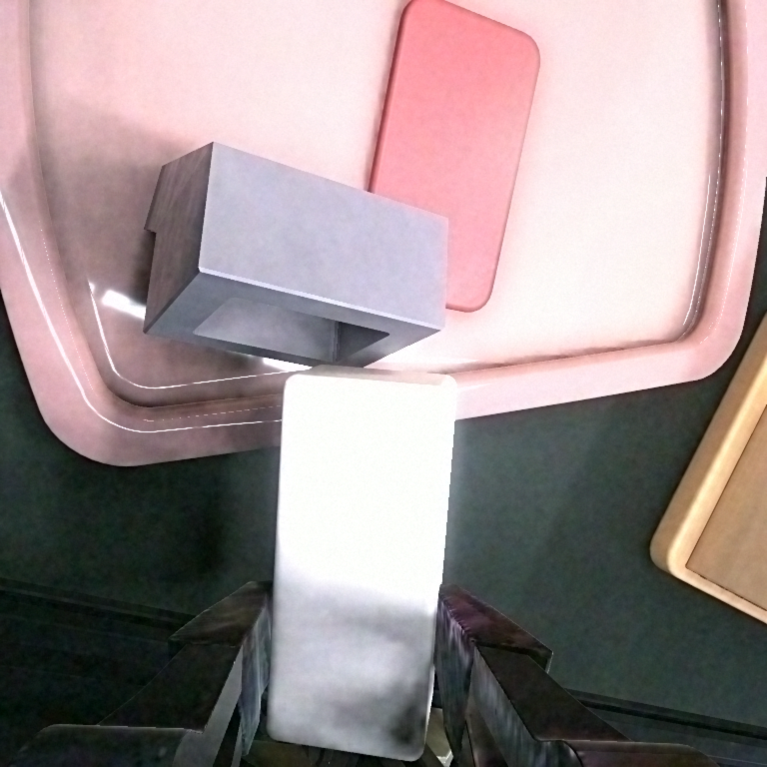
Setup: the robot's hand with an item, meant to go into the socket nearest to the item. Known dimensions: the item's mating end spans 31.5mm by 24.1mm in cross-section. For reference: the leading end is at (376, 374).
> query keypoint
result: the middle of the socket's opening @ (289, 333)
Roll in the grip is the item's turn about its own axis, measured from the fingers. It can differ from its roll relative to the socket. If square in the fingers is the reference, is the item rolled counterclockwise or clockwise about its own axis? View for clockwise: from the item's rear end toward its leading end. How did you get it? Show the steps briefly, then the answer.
Across its leading end, its midline runs from (300, 367) to (454, 380)
Square in the fingers, that would run from (297, 369) to (453, 378)
So it's rolled about 13° counterclockwise
So: counterclockwise
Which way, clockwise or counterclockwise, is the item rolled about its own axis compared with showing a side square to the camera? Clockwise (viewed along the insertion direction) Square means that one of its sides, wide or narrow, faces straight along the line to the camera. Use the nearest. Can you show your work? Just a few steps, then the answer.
Across its leading end, its midline runs from (300, 367) to (454, 380)
Square to the camera, that would run from (297, 369) to (453, 379)
So it's rolled about 9° counterclockwise
So: counterclockwise
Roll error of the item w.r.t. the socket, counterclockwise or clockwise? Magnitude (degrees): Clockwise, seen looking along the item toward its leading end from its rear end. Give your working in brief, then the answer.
Across its leading end, its midline runs from (300, 367) to (454, 380)
Matched to the socket, that would run from (303, 373) to (441, 374)
So it's rolled about 37° counterclockwise
So: 37° counterclockwise
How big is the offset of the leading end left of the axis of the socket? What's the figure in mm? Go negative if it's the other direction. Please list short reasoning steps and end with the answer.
Leading end at (376, 374), socket at (289, 333)
Gap along the axis ≈ 6.4 mm
Pushed straight in, it lands at (377, 343)
Its miss has a component of 88.5 px right
Scale that way ≈ 5.09 px/mm
Offset = 88.5 / 5.09 = 17.4 mm
So: -17.4
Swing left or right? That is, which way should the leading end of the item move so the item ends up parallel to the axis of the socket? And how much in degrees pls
1° right
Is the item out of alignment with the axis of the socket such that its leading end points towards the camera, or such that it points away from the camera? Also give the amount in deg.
22° towards
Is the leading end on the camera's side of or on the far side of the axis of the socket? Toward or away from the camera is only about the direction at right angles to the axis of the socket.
far side
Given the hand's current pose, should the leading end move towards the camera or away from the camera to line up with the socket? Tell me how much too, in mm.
2.1 mm towards
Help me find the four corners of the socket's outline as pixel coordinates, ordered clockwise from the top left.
(190, 333), (230, 296), (392, 333), (335, 363)
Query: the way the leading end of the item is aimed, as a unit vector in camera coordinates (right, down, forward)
[0.07, -0.99, -0.12]
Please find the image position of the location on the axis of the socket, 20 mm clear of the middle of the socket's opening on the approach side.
(281, 434)
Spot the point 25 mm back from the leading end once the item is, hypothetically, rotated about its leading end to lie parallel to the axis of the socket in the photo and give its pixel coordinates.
(369, 501)
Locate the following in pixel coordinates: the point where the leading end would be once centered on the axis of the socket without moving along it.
(286, 365)
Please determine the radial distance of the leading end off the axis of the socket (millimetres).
17.5
